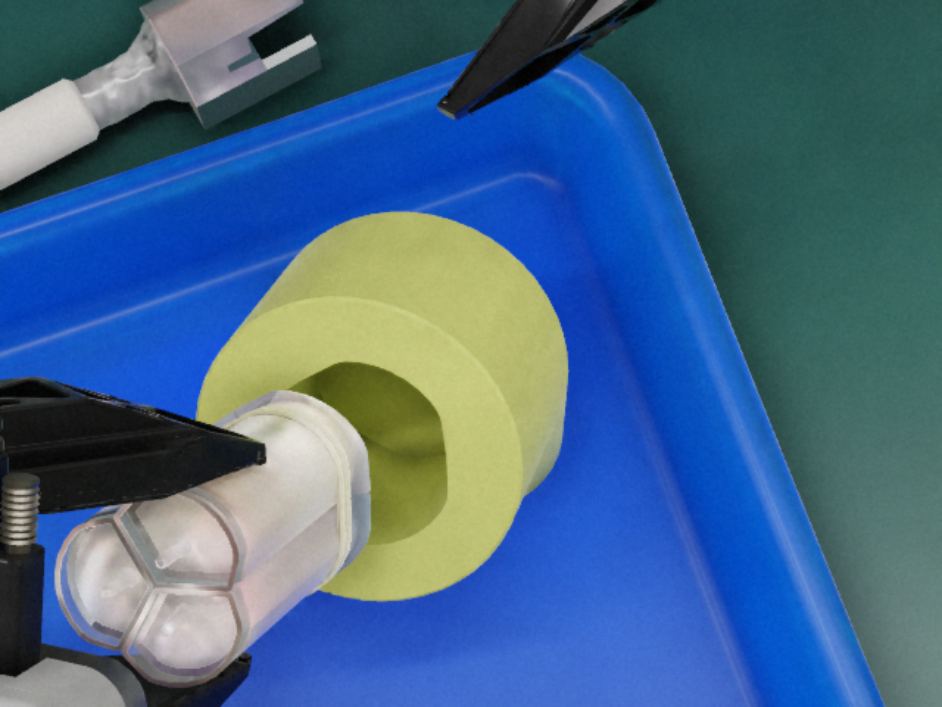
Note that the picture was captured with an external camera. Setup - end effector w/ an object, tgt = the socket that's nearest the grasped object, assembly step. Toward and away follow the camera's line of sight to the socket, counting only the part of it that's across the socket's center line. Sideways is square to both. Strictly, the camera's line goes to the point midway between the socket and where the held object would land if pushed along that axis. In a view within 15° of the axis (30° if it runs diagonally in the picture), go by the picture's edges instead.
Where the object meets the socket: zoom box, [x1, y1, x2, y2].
[40, 157, 590, 707]
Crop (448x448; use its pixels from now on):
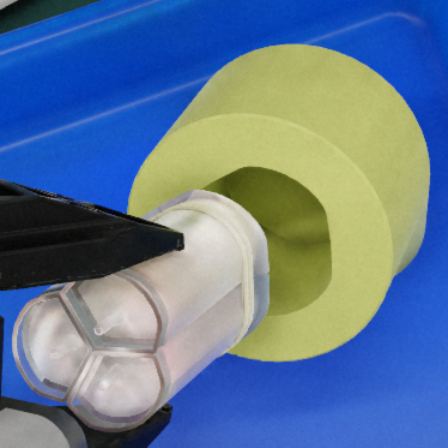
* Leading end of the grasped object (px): (198, 269)
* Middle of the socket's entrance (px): (257, 242)
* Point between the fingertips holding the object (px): (172, 325)
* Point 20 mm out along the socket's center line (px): (233, 281)
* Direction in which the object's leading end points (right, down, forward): [0.26, -0.20, 0.95]
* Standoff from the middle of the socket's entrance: 9 mm
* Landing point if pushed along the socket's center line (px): (208, 253)

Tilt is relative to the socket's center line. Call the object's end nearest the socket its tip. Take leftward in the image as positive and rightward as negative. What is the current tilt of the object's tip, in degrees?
-8°

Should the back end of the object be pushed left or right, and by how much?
Right, 8°

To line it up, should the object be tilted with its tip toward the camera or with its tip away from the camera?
Tilt it 10° with its tip toward the camera.

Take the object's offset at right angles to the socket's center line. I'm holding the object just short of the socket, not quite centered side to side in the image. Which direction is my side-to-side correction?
Rightward.

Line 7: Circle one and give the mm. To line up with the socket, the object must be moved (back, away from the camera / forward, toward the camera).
Forward, toward the camera, 10 mm

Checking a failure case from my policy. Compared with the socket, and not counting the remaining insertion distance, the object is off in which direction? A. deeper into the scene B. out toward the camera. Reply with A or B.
A
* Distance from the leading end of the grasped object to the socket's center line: 13 mm
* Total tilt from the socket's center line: 12 degrees
